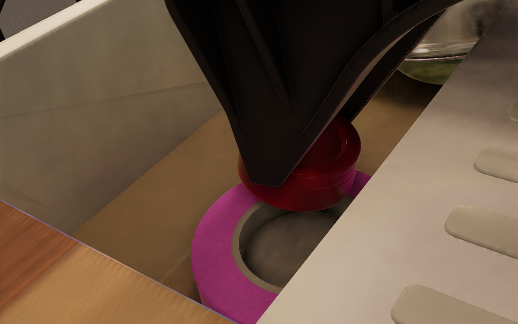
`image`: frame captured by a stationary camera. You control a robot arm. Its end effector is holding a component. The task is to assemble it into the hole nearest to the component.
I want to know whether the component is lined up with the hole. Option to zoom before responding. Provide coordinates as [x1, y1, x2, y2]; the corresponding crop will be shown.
[130, 34, 420, 324]
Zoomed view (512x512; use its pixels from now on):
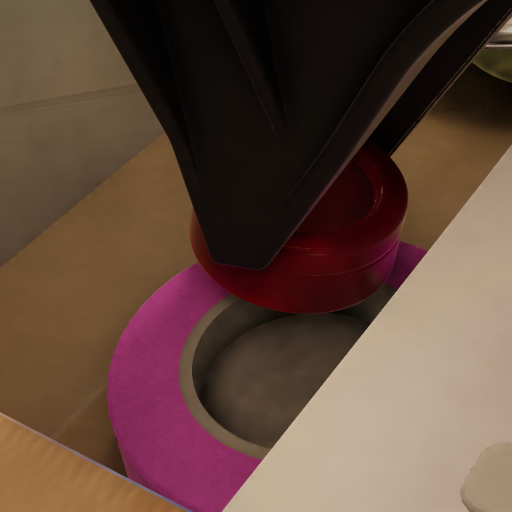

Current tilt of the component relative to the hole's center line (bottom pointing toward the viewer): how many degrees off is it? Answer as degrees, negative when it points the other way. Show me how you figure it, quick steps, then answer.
Bottom at [292, 238]
10 mm back along its center line: [298, 203]
If it were straight, that would be at [288, 201]
The difference has a component of 2.2 px toward the viewer
At about 2.87 px/mm, that's 2.2 / 2.87 = 0.8 mm
Its tail end leans asin(0.8 / 10) = 5° that way, so its bottom points away from the viewer
Final answer: -5

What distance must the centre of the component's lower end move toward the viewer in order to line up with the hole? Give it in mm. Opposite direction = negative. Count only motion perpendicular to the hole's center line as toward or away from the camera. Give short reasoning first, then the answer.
Bottom at [292, 238], hole at [308, 357]
Gap along the axis ≈ 5.4 mm
Pushed straight in, it lands at [294, 257]
Its miss has a component of 100.8 px away from the viewer
Scale that way ≈ 3.3 px/mm
Offset = 100.8 / 3.3 = 30.5 mm
Final answer: 30.5

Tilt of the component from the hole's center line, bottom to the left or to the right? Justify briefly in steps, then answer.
Bottom at [292, 238]
10 mm back along its center line: [298, 203]
If it were straight, that would be at [288, 201]
The difference has a component of 10.3 px to the right
At about 4.78 px/mm, that's 10.3 / 4.78 = 2.2 mm
Its tail end leans asin(2.2 / 10) = 13° that way, so its bottom points to the left
Final answer: Left

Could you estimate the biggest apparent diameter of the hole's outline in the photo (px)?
238 px

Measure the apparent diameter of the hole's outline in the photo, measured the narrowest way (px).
172 px

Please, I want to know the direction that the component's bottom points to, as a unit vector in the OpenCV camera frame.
[-0.09, 0.73, 0.67]

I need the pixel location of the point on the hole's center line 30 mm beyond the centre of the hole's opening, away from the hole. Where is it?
[295, 238]

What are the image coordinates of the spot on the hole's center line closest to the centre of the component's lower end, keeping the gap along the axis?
[306, 337]
